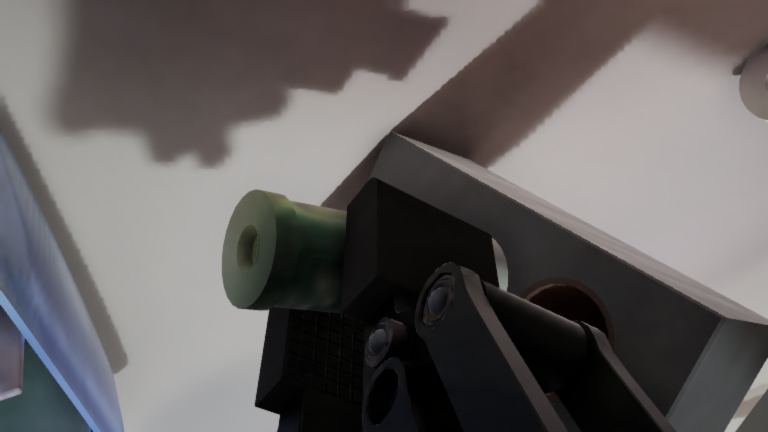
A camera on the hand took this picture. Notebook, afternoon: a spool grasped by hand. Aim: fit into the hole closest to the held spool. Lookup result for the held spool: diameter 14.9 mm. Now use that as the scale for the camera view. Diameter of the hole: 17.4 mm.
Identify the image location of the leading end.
(472, 280)
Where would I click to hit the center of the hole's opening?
(556, 339)
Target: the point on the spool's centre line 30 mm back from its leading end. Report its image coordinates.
(305, 256)
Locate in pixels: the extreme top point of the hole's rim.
(562, 283)
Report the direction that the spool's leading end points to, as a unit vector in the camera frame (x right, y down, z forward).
[0.80, 0.15, 0.58]
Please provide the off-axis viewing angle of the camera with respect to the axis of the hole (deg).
31°
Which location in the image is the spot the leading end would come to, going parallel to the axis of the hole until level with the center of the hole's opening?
(515, 287)
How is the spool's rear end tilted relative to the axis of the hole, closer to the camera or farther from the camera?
farther
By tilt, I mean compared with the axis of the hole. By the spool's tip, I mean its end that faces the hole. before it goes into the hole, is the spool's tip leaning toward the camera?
yes
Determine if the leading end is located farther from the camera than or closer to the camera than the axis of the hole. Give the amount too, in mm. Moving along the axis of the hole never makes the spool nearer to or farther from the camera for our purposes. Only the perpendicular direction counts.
farther, 8.6 mm
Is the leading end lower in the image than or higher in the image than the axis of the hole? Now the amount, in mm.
higher, 7.4 mm
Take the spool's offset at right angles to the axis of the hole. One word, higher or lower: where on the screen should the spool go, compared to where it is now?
lower
